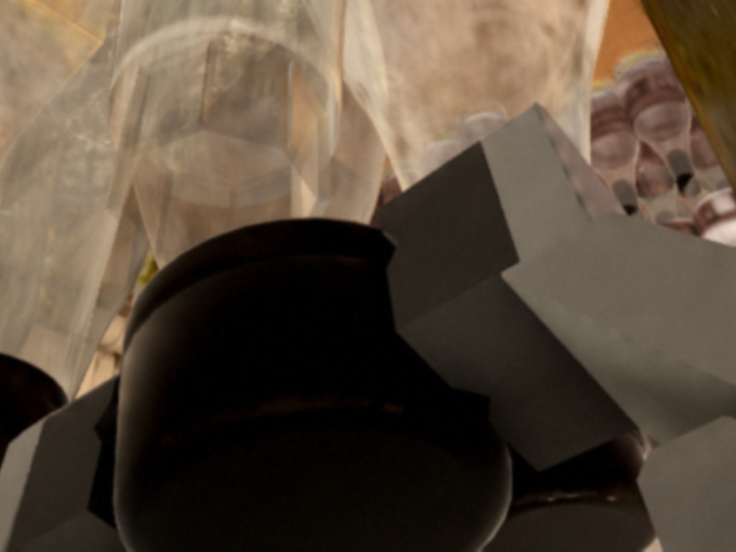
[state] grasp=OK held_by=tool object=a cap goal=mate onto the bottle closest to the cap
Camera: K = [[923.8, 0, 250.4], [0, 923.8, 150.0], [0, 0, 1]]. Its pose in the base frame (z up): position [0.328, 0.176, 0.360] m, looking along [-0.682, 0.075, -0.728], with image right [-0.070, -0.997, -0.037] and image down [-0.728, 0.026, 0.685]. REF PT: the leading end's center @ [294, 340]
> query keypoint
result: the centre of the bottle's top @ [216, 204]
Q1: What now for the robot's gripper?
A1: Tilt the cap's back end 5 deg left and 5 deg farther from the camera, pivoting on its leading end. Shift the cap 8.1 mm left and 5.3 mm farther from the camera. Then guide it straight on.
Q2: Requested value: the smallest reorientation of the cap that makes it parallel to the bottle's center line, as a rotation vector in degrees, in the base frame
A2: [-6, -5, 0]
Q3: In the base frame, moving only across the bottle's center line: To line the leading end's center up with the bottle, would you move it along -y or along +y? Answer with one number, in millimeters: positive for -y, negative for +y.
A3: -8.6
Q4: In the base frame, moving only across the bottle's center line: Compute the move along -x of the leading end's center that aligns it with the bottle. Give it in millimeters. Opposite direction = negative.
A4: 4.4
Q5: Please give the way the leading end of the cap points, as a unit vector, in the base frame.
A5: [-0.08, 0.10, -0.99]
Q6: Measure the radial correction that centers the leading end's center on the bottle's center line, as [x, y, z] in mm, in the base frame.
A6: [-4.4, 8.6, 0.0]
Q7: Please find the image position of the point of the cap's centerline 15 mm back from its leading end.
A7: [312, 495]
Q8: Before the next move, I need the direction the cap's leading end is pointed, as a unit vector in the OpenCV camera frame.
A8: [-0.06, -0.62, 0.78]
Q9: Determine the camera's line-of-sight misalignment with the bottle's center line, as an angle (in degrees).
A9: 47 deg
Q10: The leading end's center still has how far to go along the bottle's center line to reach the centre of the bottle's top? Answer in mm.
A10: 21.0 mm
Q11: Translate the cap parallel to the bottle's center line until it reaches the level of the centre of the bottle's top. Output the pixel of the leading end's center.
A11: [294, 173]
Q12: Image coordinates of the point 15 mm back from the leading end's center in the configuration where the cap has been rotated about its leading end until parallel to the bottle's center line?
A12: [293, 504]
